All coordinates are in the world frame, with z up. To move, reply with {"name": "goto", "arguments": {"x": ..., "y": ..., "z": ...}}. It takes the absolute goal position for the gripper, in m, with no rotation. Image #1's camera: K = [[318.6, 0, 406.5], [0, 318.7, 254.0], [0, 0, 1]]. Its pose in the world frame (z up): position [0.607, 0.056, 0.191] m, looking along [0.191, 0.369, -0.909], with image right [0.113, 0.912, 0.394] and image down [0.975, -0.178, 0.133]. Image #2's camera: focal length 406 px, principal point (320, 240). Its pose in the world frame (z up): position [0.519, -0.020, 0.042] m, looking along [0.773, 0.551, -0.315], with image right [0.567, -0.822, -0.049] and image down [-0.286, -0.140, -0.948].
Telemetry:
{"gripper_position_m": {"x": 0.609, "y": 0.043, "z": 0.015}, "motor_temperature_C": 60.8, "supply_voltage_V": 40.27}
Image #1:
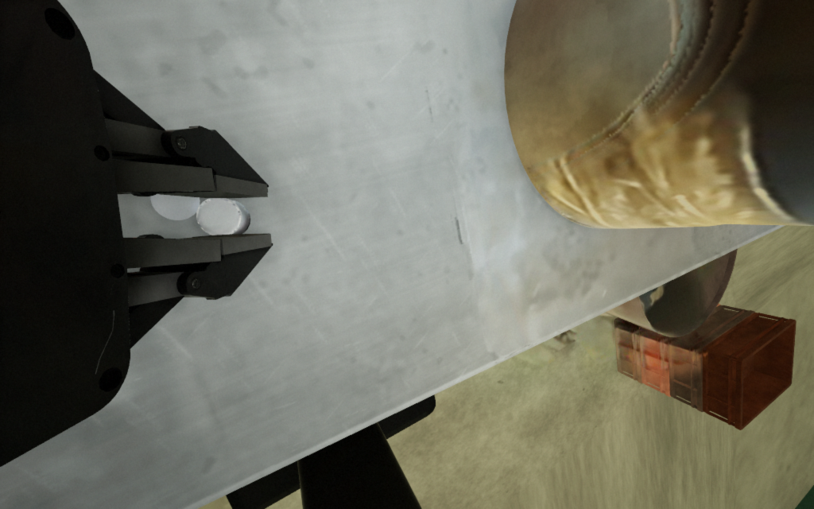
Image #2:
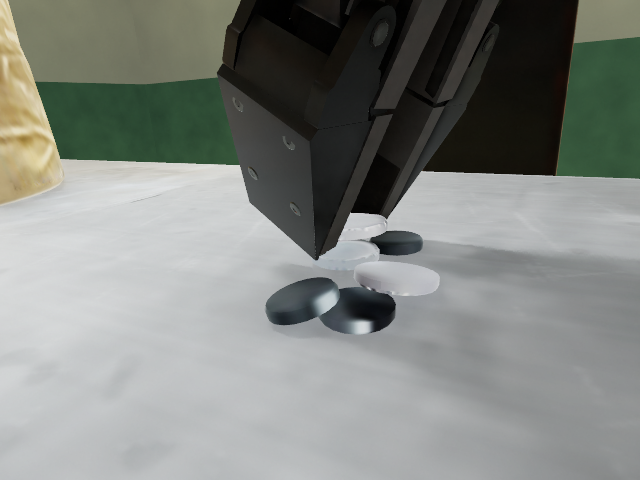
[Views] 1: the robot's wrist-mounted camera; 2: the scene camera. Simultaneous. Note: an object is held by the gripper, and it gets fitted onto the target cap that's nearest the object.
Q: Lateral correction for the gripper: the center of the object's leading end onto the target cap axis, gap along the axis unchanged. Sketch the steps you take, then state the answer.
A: Now at {"x": 0.609, "y": 0.043, "z": 0.015}
Move by {"x": 0.002, "y": 0.003, "z": 0.000}
x: 0.609 + 0.002 = 0.611
y: 0.043 + 0.003 = 0.046
z: 0.015 + 0.000 = 0.015
Answer: {"name": "goto", "arguments": {"x": 0.611, "y": 0.046, "z": 0.015}}
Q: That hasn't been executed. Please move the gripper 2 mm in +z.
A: {"name": "goto", "arguments": {"x": 0.609, "y": 0.043, "z": 0.017}}
